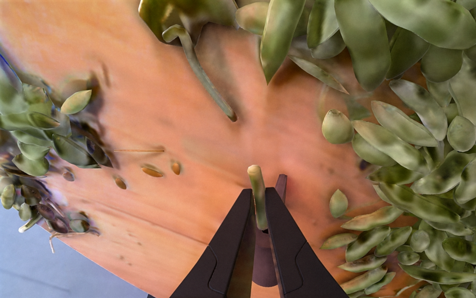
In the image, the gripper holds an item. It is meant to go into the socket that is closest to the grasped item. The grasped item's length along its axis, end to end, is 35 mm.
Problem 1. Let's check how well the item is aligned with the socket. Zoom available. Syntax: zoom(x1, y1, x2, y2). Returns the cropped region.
zoom(200, 160, 310, 270)
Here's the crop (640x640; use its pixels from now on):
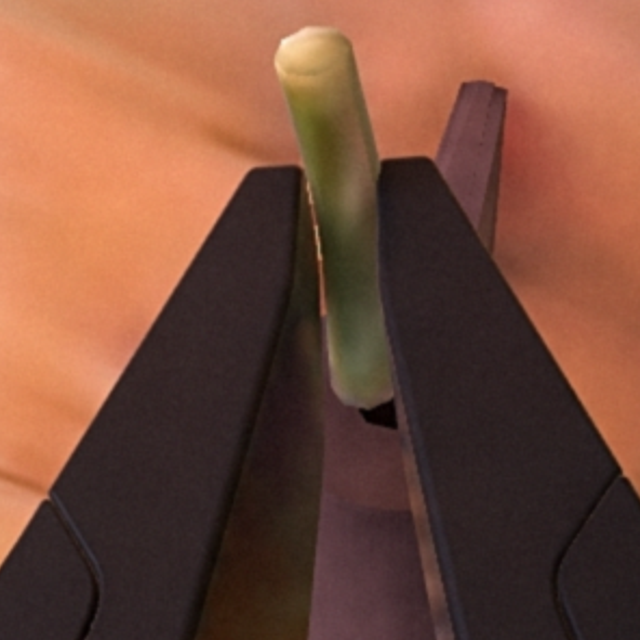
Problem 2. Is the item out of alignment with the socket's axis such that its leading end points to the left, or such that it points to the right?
right
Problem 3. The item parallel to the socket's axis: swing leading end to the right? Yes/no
no
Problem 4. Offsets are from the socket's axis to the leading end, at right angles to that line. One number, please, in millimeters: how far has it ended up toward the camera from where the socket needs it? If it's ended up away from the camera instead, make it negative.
+4 mm
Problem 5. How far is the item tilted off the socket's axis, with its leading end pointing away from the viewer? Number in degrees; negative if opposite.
1
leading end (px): (365, 384)
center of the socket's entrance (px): (393, 398)
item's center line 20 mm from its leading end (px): (337, 203)
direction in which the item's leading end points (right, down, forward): [0.15, 0.82, 0.55]
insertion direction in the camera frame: [0.04, 0.83, 0.56]
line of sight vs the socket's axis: 40°
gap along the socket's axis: 7 mm
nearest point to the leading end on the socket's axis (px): (395, 345)
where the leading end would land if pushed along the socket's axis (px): (363, 437)
